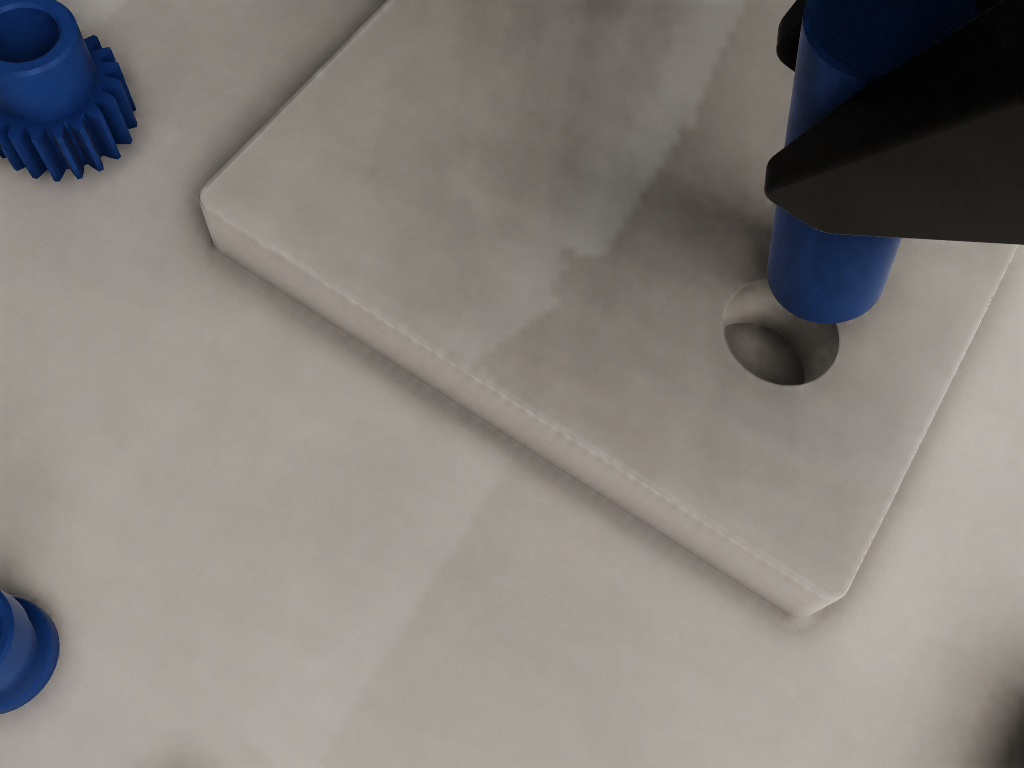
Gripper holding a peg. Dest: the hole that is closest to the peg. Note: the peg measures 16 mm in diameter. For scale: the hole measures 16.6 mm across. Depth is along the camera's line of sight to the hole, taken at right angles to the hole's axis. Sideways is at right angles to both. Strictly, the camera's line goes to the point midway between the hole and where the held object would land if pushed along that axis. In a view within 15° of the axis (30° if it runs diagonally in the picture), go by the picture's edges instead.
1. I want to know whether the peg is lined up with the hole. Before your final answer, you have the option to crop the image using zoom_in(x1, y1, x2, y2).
zoom_in(494, 0, 1024, 530)
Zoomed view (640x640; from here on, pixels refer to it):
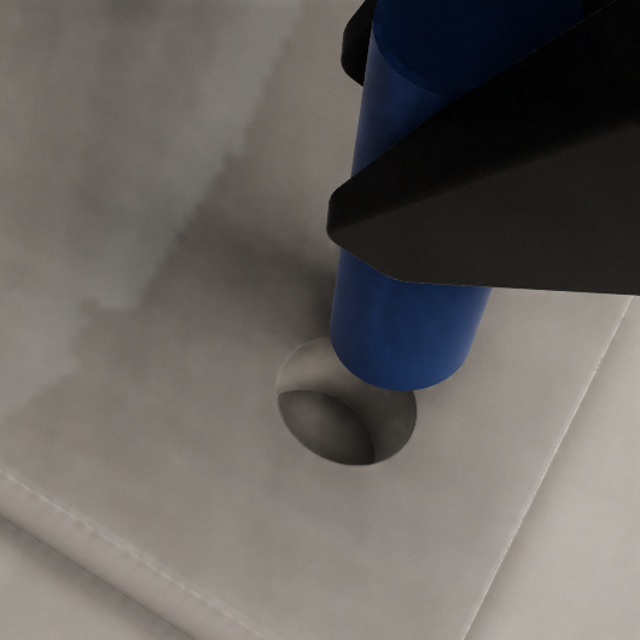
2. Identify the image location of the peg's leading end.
(400, 331)
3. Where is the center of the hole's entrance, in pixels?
(346, 399)
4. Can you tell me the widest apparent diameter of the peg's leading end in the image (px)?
143 px
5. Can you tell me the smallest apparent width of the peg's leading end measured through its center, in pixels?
119 px
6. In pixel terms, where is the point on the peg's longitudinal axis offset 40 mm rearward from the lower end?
(458, 95)
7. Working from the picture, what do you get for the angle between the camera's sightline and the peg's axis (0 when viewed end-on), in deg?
31°
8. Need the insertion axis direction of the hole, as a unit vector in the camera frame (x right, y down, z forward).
[-0.09, 0.41, 0.91]
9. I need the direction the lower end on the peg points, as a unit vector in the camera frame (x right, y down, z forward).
[0.16, 0.41, 0.90]
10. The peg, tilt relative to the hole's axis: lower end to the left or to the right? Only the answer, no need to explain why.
Right
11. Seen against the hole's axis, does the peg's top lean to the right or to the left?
Left
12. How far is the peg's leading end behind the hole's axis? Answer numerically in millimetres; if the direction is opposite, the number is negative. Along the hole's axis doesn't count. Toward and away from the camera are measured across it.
+8
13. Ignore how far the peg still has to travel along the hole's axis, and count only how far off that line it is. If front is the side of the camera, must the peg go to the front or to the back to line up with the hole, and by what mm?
To the front, 8 mm.
